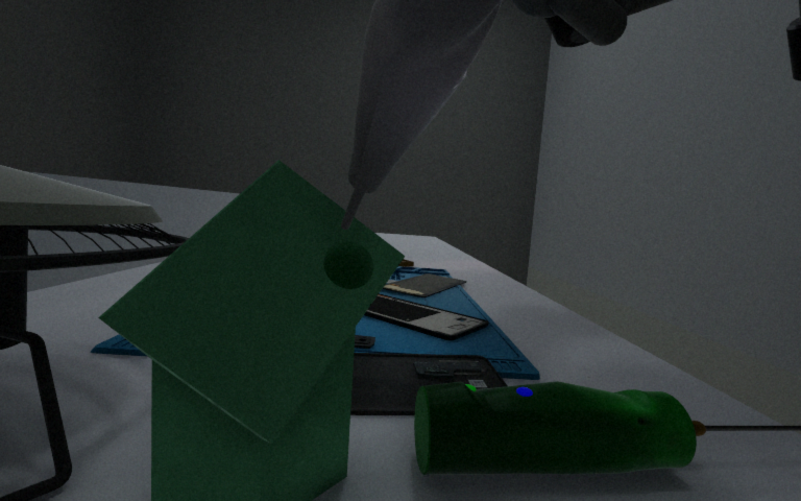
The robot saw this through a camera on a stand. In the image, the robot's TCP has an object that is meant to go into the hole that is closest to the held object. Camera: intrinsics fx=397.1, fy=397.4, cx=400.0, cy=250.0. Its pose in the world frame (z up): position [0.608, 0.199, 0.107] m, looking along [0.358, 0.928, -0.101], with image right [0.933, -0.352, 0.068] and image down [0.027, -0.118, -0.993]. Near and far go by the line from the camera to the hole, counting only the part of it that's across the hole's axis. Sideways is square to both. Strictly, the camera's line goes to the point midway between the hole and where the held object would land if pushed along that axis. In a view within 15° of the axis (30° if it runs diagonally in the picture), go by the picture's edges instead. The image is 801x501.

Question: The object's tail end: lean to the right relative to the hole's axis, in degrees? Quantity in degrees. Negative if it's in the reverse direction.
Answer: -2

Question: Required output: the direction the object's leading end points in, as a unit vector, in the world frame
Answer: [0.01, 0.83, -0.55]

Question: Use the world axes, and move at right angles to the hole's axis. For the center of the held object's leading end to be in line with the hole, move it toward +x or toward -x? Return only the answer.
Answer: +x

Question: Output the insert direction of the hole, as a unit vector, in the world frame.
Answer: [0.00, 0.87, -0.49]

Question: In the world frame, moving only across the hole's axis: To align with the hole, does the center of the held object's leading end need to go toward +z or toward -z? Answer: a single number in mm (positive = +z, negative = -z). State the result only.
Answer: -4.0

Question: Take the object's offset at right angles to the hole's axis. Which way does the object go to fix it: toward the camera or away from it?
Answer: Toward the camera, 2.2 mm.

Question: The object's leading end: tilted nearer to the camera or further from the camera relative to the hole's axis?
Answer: Nearer

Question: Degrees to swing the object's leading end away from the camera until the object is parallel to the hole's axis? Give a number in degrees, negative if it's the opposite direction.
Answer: 3

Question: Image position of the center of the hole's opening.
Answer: [349, 264]

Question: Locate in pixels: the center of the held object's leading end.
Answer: [345, 226]

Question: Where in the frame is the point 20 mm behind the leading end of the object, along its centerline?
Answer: [367, 171]

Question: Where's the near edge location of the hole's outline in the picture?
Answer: [337, 285]

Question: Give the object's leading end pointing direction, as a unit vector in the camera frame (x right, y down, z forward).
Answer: [-0.32, 0.45, 0.83]

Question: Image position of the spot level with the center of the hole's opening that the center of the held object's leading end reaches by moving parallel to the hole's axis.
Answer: [334, 247]

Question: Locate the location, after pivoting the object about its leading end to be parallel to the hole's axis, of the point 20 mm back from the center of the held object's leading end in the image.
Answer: [369, 177]
